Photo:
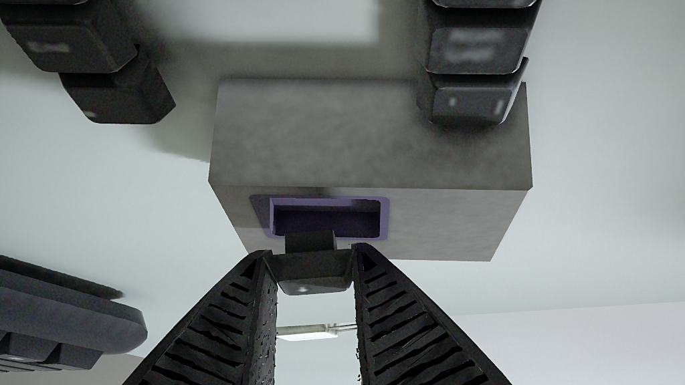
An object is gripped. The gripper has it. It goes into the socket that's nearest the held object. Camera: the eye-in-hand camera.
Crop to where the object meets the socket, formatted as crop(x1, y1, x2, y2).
crop(180, 100, 430, 350)
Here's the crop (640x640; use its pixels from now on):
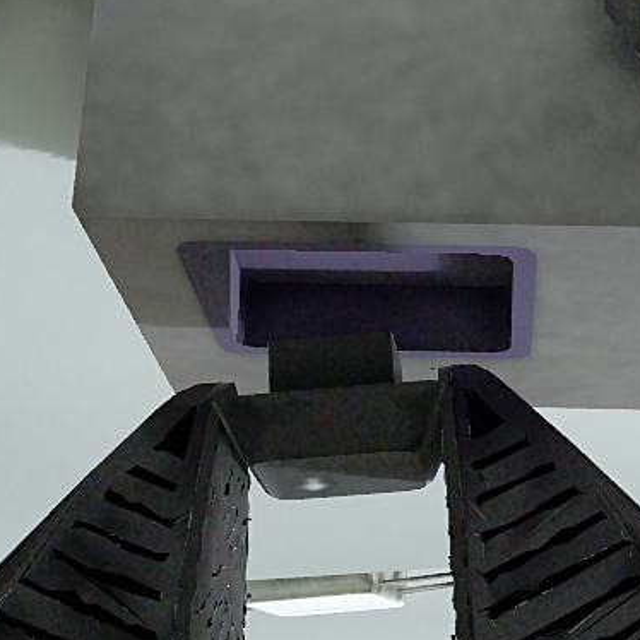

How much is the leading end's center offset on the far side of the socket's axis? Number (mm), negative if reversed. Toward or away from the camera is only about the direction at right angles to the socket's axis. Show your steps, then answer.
Leading end at [336, 354], socket at [365, 304]
Gap along the axis ≈ 3.4 mm
Pushed straight in, it lands at [338, 315]
Its miss has a component of 12.2 px farther from the camera
Scale that way ≈ 4.02 px/mm
Offset = 12.2 / 4.02 = 3.0 mm
Answer: 3.0

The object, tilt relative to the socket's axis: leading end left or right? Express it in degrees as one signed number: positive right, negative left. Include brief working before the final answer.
Leading end at [336, 354]
10 mm back along its center line: [342, 474]
If it were straight, that would be at [329, 474]
The difference has a component of 12.3 px right
At about 12.54 px/mm, that's 12.3 / 12.54 = 1.0 mm
Its rear end leans asin(1.0 / 10) = 6° that way, so its leading end points left
Answer: -6

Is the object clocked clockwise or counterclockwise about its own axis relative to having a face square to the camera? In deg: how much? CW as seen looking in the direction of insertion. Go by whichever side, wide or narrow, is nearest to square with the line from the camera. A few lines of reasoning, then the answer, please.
Across its leading end, its midline runs from [275, 359] to [397, 349]
Square to the camera, that would run from [275, 357] to [397, 351]
So it's rolled about 6° counterclockwise
Answer: 6 deg counterclockwise

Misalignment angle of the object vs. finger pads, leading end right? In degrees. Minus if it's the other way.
-1

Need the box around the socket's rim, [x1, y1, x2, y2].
[198, 248, 513, 353]

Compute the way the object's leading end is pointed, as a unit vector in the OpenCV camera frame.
[-0.06, -0.93, 0.35]

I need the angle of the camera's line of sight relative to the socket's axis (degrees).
71
